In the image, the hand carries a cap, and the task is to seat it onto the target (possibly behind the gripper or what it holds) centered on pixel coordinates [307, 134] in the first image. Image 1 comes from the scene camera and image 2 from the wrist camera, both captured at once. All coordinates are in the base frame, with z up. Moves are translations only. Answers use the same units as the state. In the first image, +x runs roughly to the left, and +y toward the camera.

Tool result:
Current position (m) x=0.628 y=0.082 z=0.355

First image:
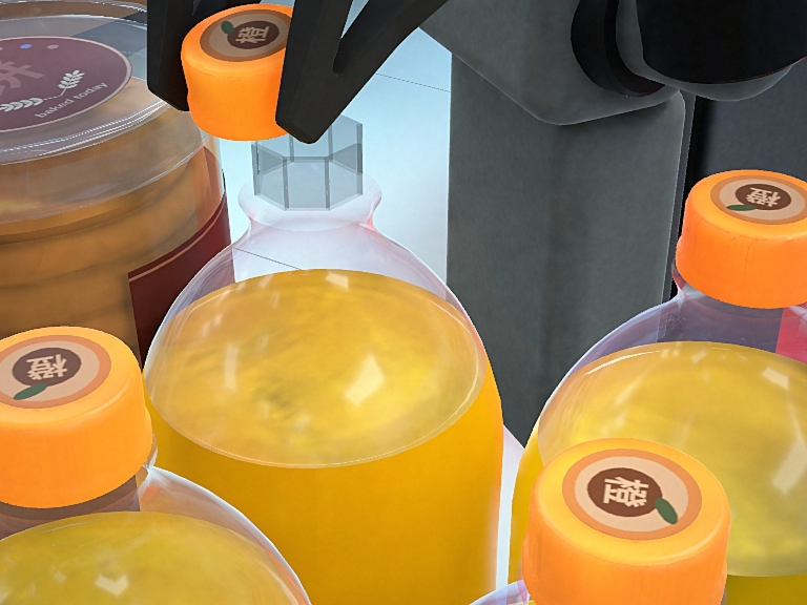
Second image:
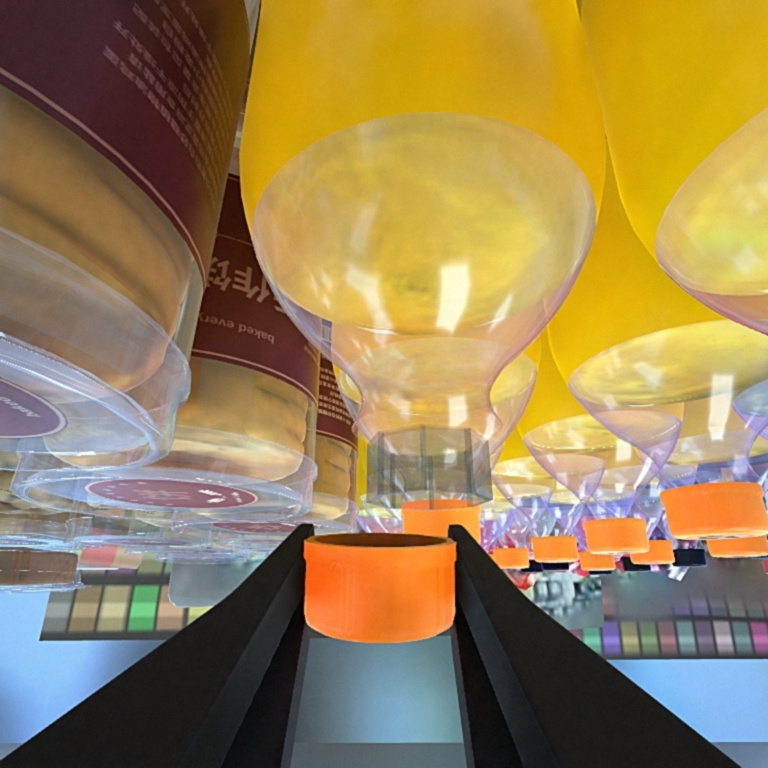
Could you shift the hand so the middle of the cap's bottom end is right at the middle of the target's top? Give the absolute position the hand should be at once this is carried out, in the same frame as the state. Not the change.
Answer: x=0.618 y=0.085 z=0.348
